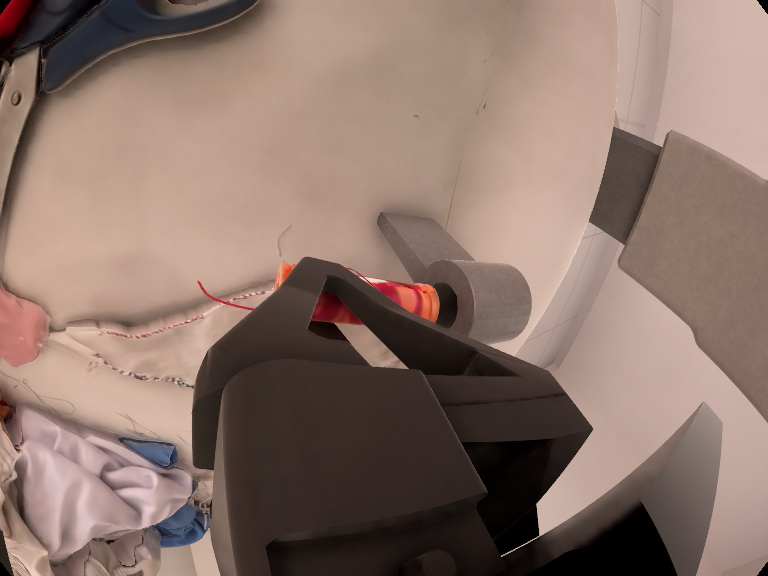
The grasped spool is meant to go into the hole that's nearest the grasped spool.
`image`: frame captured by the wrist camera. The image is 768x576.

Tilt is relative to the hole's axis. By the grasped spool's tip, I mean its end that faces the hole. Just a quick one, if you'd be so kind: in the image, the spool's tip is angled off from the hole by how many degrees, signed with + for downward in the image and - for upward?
+8°
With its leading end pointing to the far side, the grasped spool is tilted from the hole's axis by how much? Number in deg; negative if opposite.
-3
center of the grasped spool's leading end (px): (427, 308)
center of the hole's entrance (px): (441, 306)
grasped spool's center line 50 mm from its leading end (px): (304, 293)
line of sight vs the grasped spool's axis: 56°
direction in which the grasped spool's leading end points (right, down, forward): [0.89, 0.13, 0.44]
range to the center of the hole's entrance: 13.6 cm
